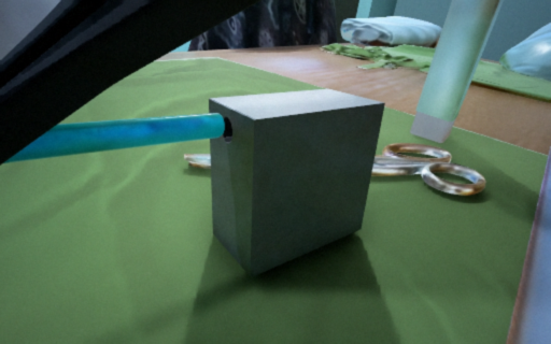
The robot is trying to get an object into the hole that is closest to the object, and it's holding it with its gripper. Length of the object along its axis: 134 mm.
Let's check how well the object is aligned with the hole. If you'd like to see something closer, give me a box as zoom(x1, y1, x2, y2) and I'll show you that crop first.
zoom(100, 60, 240, 200)
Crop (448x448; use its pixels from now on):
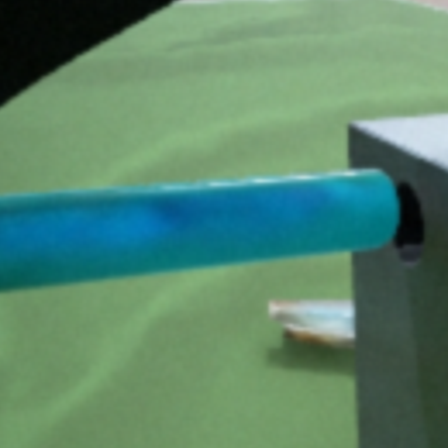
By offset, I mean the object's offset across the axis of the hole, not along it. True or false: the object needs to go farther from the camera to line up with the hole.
True
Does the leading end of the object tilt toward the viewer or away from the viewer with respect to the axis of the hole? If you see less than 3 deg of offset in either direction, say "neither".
neither
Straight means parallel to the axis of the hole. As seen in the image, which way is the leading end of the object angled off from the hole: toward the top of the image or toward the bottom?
bottom
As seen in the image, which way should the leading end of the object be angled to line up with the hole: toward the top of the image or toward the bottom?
top
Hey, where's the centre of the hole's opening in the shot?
(406, 224)
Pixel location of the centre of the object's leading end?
(386, 207)
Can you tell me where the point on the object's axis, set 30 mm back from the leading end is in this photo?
(58, 239)
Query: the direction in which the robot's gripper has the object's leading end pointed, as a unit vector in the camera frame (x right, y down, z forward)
[0.81, -0.17, 0.56]
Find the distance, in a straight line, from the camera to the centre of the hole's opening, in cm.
10.8 cm
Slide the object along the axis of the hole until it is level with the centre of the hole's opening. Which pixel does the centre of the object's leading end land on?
(411, 204)
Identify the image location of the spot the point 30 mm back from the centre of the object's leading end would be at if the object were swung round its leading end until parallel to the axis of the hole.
(59, 250)
